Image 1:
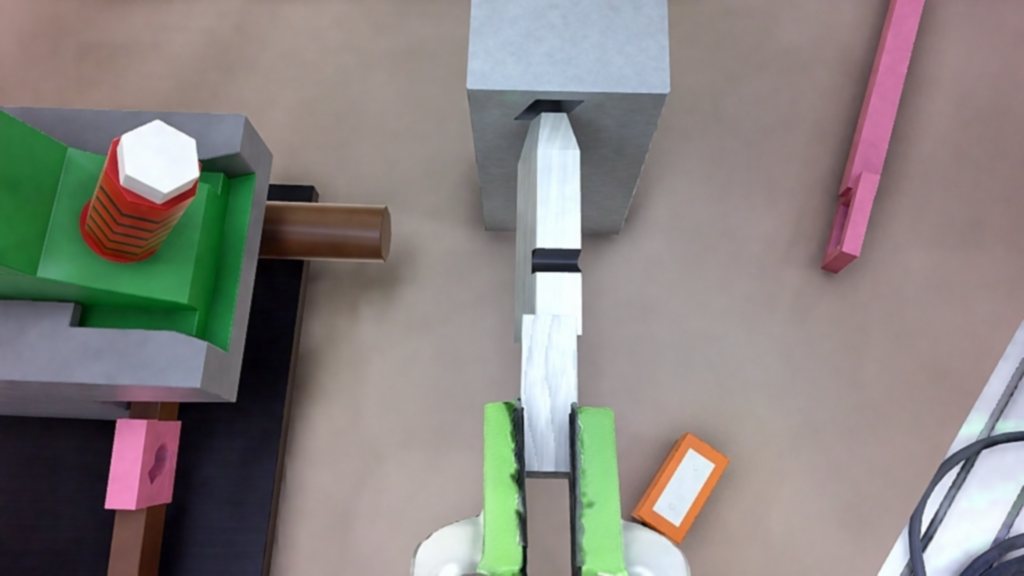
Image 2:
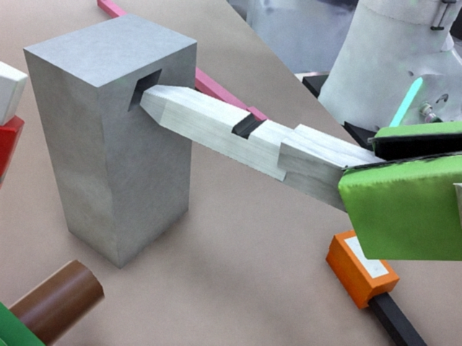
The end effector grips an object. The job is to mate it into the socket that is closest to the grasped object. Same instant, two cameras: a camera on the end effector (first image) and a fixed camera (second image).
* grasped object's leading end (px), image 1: (548, 116)
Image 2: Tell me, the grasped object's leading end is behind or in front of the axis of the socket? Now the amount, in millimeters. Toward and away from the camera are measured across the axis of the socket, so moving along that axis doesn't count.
behind, 1 mm
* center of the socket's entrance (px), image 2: (145, 89)
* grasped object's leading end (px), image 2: (147, 94)
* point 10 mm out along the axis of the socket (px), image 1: (547, 146)
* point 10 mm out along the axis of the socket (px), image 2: (166, 100)
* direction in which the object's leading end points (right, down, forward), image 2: [-0.83, -0.40, 0.40]
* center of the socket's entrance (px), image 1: (548, 110)
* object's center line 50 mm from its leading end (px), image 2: (270, 147)
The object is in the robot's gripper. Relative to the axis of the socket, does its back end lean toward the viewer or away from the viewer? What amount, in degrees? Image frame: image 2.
toward, 1°
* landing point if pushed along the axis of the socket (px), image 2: (145, 93)
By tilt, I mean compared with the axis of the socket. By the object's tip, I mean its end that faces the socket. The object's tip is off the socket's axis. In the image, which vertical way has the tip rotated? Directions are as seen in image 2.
Down
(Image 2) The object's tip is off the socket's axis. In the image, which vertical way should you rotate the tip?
Up
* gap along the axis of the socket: 1 mm
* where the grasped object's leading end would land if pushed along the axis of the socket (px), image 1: (548, 113)
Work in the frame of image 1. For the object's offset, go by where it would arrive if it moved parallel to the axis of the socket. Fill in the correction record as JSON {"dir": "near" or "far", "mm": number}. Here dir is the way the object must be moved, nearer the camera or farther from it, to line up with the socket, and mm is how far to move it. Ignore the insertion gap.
{"dir": "near", "mm": 2}
